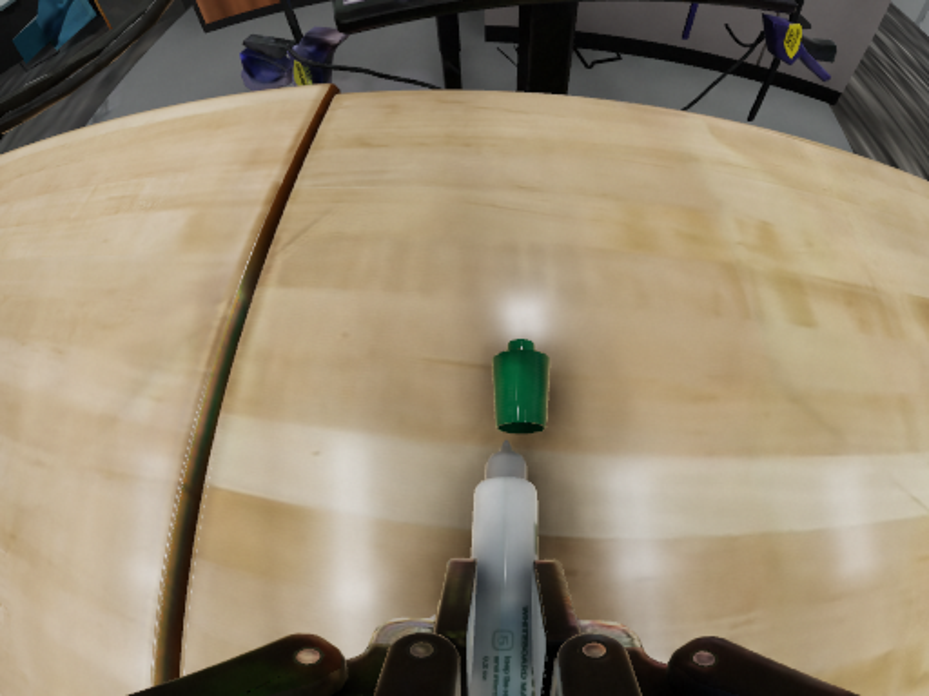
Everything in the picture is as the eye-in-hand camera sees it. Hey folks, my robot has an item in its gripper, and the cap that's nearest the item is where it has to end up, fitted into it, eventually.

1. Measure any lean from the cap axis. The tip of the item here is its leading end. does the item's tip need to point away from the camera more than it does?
no

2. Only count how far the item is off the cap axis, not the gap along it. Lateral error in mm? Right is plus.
-4 mm

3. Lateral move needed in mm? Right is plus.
4 mm
